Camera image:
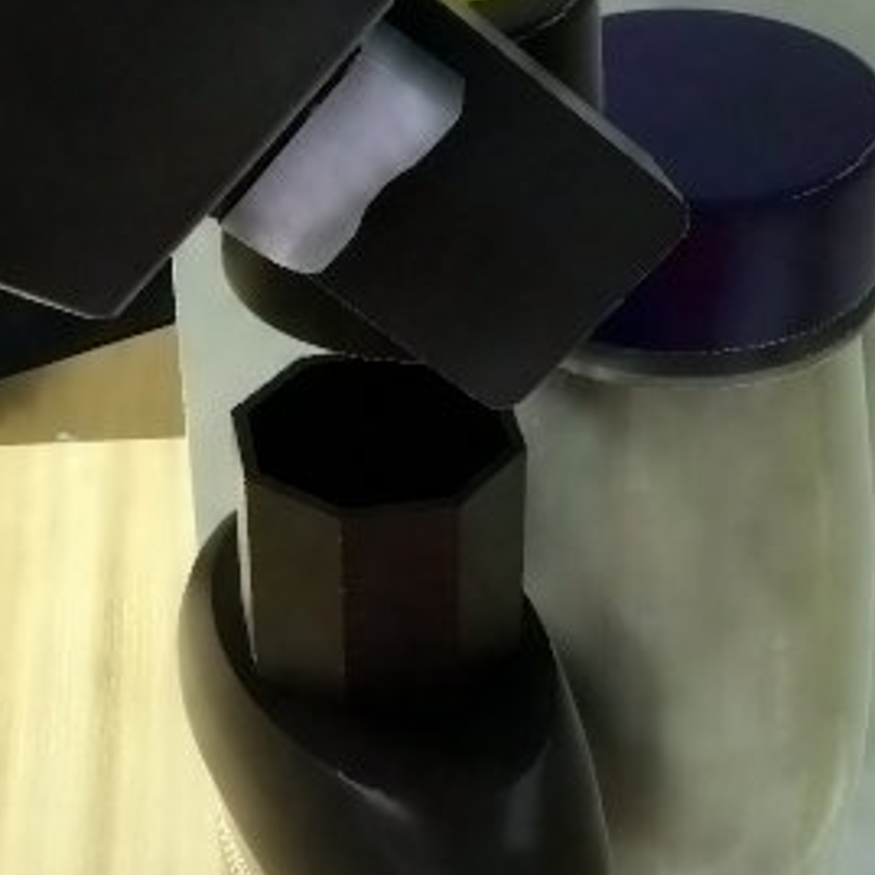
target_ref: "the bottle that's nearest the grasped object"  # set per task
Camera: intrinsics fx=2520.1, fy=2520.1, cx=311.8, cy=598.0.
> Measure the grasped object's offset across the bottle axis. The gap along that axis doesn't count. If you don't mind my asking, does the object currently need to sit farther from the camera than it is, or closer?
closer

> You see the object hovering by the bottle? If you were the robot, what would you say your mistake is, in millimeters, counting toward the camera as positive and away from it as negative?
-1.3 mm

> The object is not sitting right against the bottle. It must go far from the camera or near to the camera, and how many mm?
Near to the camera, by 1.3 mm.

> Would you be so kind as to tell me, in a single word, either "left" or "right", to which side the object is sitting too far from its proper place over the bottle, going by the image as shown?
right

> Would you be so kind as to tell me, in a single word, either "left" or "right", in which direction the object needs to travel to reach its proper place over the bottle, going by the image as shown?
left

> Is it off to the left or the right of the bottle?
right
